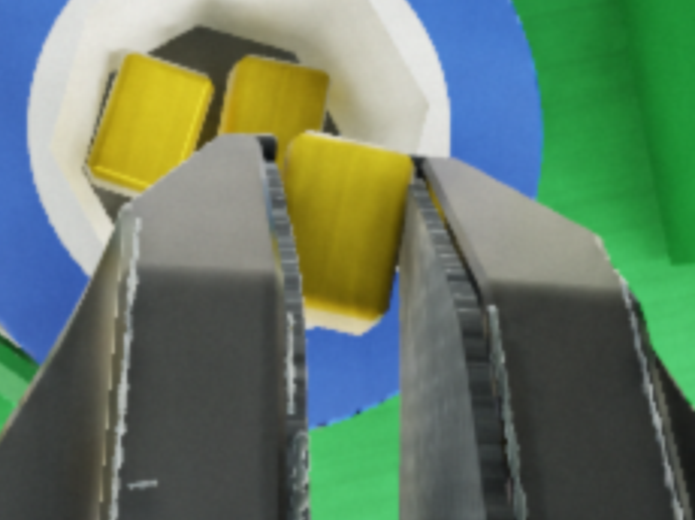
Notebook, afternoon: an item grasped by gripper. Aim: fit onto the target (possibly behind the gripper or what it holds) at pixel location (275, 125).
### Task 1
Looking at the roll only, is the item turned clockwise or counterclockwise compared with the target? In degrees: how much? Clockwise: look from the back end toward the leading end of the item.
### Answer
2° clockwise
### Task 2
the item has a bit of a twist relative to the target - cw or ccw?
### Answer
cw
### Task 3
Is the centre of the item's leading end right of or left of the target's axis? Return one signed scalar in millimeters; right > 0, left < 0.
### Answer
0.1
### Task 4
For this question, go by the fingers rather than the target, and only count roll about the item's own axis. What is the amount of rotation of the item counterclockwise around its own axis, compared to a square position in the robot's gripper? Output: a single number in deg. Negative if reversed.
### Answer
-9
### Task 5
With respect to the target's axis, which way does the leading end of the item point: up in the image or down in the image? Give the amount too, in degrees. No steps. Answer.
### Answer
8° down
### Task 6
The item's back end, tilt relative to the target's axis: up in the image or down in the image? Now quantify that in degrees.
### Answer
8° up
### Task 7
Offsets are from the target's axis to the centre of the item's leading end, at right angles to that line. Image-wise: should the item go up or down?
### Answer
Up
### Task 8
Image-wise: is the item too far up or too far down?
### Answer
Too far down
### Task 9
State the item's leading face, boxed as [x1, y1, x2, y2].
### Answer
[251, 153, 403, 340]
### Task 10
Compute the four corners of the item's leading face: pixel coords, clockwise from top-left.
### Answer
(285, 153), (403, 178), (372, 340), (251, 314)
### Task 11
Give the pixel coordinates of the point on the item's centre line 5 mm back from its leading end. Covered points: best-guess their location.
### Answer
(335, 231)
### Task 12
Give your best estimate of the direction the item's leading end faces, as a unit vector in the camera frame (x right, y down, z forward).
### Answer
[-0.02, 0.23, 0.97]
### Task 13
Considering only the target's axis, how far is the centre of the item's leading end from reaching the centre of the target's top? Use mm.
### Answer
Can't tell exactly from nearly end-on: probably 21 to 36 mm. A look from the side would settle it.
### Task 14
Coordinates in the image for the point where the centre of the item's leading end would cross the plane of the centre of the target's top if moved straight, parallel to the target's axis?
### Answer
(277, 259)
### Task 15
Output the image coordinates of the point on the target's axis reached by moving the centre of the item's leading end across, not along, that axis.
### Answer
(326, 80)
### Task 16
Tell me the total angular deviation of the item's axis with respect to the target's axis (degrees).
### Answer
9
